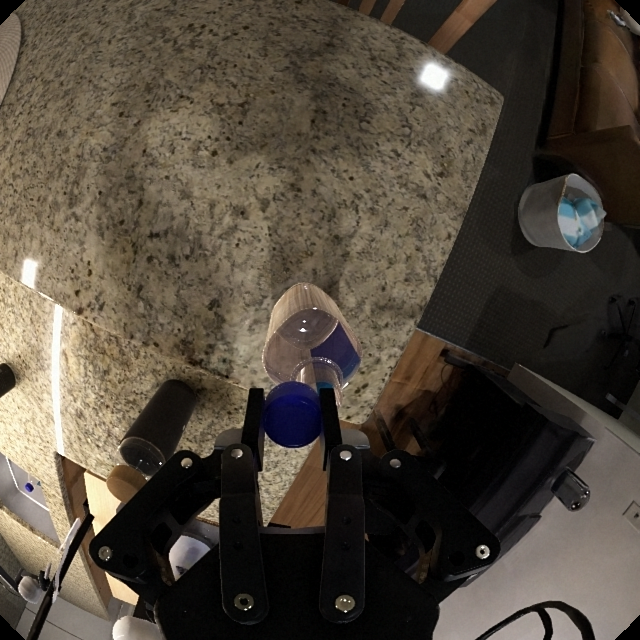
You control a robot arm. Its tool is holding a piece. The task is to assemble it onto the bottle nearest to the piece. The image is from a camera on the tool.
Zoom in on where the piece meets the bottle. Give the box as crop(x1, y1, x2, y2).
crop(180, 300, 370, 490)
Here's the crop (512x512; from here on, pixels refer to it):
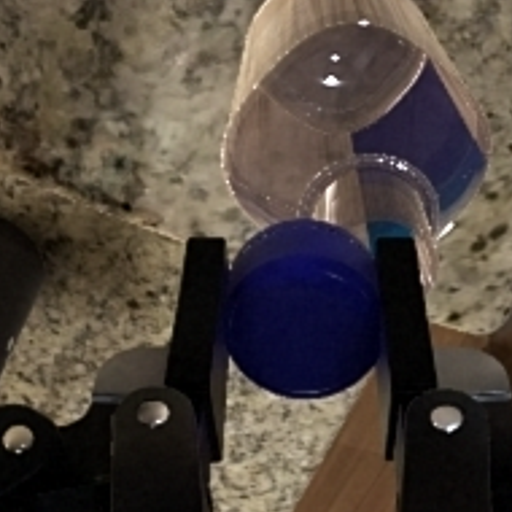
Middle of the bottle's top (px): (377, 267)
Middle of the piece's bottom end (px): (304, 289)
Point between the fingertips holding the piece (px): (304, 276)
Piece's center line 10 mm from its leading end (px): (304, 312)
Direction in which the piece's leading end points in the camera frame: [-0.08, -0.14, 0.99]
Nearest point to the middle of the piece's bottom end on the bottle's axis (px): (381, 288)
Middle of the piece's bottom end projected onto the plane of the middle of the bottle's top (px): (304, 268)
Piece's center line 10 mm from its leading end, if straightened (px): (305, 319)
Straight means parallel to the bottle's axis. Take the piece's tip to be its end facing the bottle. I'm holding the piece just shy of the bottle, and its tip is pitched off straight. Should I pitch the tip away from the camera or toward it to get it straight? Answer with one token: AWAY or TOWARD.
TOWARD
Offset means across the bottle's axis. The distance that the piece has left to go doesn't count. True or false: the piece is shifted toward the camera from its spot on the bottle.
True
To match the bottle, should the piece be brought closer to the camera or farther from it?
Farther
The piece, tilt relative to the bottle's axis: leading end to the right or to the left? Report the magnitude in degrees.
0 deg
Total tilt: 8 deg
